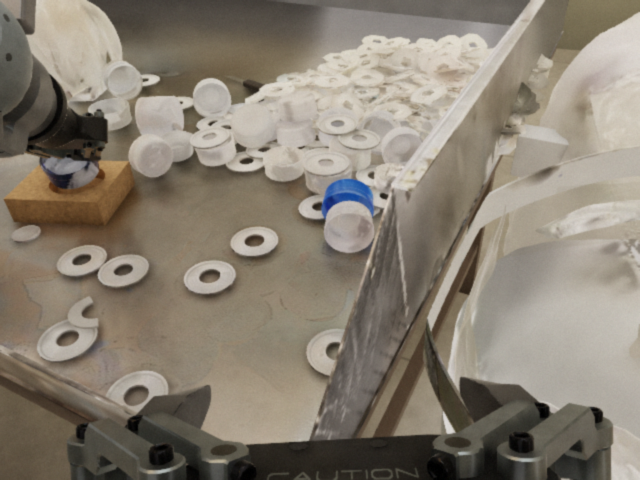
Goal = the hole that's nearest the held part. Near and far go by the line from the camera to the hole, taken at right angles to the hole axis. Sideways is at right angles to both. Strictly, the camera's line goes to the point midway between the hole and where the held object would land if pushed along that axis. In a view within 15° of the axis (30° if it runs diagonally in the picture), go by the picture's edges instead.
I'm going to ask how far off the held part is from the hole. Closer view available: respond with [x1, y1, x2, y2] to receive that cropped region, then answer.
[30, 120, 130, 220]
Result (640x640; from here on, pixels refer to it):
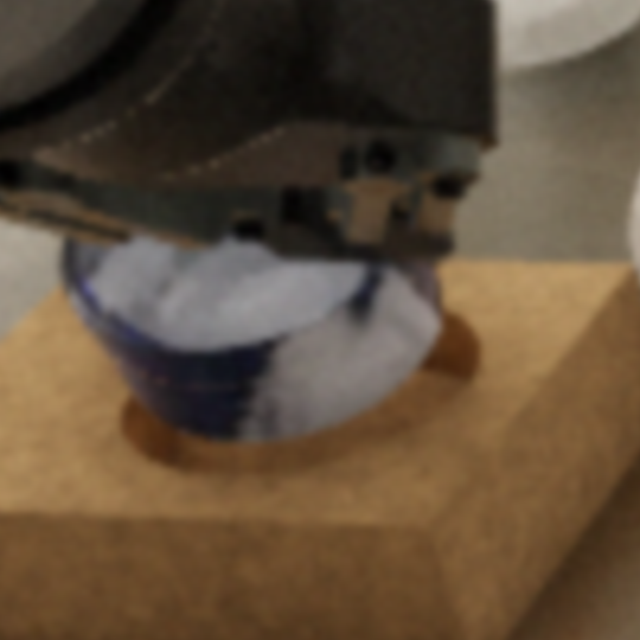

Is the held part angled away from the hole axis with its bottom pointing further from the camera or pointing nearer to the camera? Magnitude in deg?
Further, 16°
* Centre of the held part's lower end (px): [287, 334]
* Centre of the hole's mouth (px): [303, 382]
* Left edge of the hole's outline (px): [121, 430]
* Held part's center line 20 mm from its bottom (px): [250, 259]
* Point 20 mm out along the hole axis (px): [271, 291]
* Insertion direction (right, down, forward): [0.03, 0.79, 0.61]
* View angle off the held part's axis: 48°
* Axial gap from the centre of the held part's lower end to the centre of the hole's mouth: 9.2 mm
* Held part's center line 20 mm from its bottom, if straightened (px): [254, 241]
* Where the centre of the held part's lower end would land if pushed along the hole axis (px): [301, 375]
